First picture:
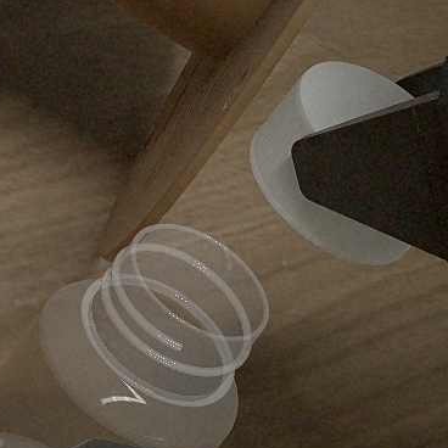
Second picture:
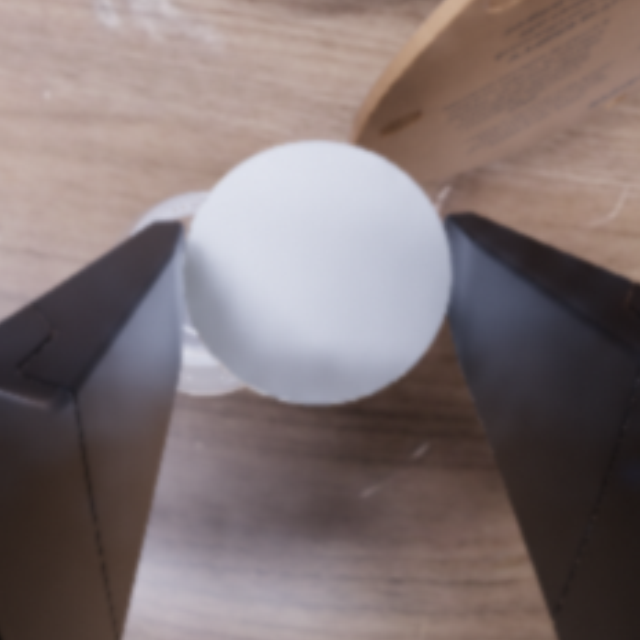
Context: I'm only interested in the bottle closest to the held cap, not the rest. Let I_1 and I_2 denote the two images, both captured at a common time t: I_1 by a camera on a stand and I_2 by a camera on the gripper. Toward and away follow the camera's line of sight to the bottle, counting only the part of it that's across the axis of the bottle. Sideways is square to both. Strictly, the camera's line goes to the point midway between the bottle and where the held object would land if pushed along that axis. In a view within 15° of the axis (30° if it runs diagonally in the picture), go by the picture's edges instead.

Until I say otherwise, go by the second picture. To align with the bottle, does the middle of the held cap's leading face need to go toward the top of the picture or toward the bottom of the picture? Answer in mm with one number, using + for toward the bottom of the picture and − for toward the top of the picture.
-6.6

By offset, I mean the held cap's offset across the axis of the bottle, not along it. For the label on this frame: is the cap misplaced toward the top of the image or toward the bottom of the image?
Bottom
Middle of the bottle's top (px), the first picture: x=201, y=280

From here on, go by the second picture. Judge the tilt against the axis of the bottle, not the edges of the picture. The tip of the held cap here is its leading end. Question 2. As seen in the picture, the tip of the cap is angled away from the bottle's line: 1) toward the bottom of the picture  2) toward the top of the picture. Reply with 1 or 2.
2

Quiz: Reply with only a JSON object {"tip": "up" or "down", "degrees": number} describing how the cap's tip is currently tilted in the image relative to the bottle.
{"tip": "up", "degrees": 2}
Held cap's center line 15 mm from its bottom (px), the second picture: x=317, y=272
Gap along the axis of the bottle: 24.5 mm
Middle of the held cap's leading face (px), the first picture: x=330, y=192
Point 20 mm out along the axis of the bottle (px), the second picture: x=203, y=248

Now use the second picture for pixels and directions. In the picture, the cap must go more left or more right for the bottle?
More left

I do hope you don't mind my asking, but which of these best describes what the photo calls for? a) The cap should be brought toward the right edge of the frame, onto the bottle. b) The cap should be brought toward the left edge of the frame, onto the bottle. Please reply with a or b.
b
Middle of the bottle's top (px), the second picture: x=204, y=269
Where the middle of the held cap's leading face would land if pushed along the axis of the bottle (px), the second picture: x=291, y=304
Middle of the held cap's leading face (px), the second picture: x=306, y=284
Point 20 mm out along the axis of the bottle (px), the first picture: x=253, y=209

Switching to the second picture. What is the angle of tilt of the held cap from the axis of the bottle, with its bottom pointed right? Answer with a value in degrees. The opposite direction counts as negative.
+1
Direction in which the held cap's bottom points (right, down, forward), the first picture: [-0.47, 0.65, 0.60]
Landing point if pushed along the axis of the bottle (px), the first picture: x=265, y=278

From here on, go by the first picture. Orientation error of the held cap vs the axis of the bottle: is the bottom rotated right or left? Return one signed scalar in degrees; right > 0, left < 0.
-2

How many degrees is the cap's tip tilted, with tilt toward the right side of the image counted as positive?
-2°
